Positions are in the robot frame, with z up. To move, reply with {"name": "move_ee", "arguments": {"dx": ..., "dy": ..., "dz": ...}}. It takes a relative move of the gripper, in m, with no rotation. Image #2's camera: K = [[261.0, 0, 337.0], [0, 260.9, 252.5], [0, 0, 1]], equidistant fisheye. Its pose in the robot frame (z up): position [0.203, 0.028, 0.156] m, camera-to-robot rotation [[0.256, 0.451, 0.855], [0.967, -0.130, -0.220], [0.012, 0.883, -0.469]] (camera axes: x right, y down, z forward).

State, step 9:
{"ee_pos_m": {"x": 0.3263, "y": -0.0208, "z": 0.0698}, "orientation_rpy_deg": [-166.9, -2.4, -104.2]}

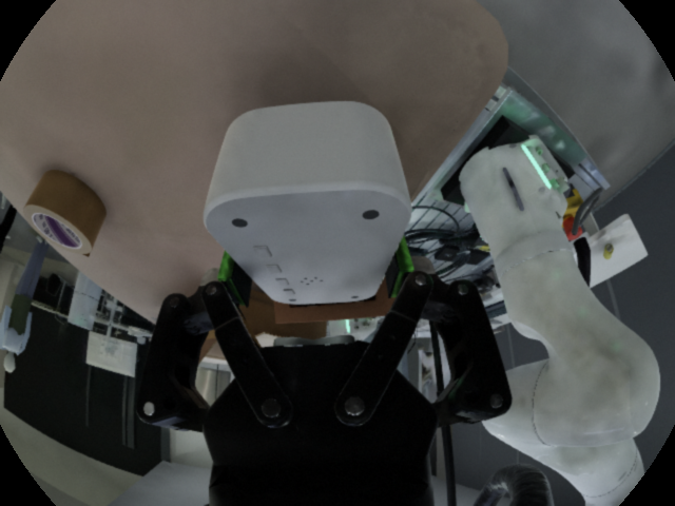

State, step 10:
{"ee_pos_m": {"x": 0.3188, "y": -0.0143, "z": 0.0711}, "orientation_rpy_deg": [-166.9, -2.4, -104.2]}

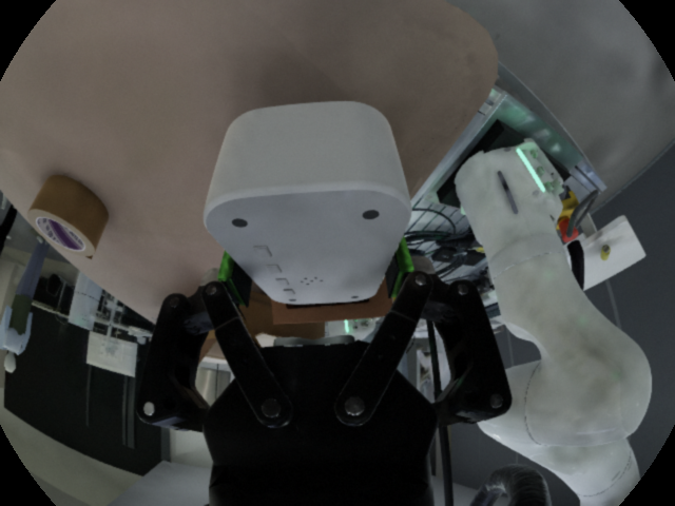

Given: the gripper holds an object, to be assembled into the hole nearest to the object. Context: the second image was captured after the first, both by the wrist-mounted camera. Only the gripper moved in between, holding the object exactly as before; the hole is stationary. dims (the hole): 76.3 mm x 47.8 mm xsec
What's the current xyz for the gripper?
{"x": 0.3188, "y": -0.0143, "z": 0.0711}
